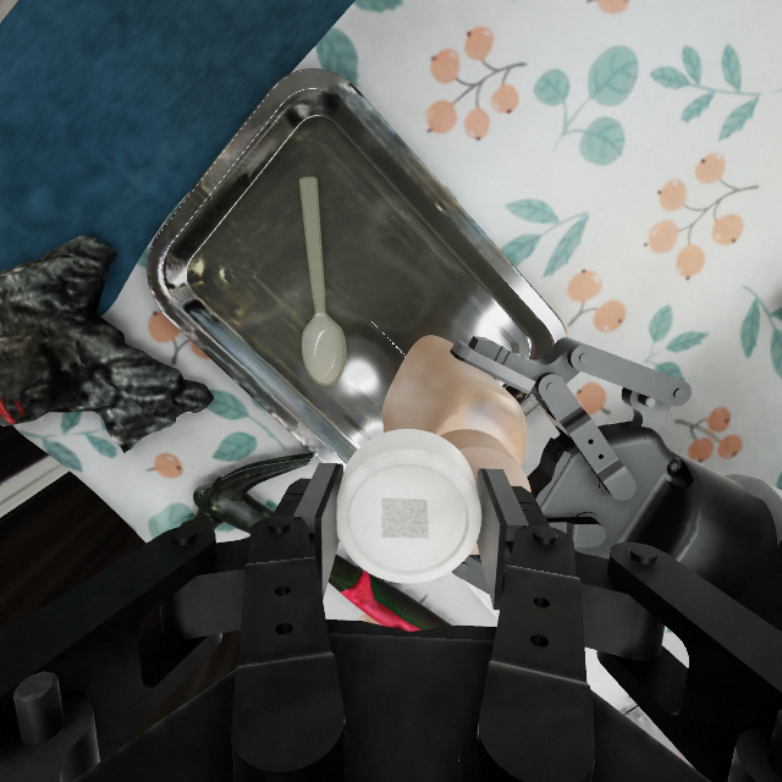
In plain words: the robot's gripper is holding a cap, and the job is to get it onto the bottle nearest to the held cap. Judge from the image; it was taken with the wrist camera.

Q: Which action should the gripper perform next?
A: Swing the cap's back end 4° right, pivoting on its leading end. Shift the cap 19 mm right and 11 mm away from the camera. Then slide it straight on.
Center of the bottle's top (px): (473, 502)
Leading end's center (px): (407, 492)
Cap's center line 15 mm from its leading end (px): (407, 515)
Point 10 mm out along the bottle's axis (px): (479, 517)
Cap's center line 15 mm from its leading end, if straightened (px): (411, 514)
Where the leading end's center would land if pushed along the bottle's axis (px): (407, 488)
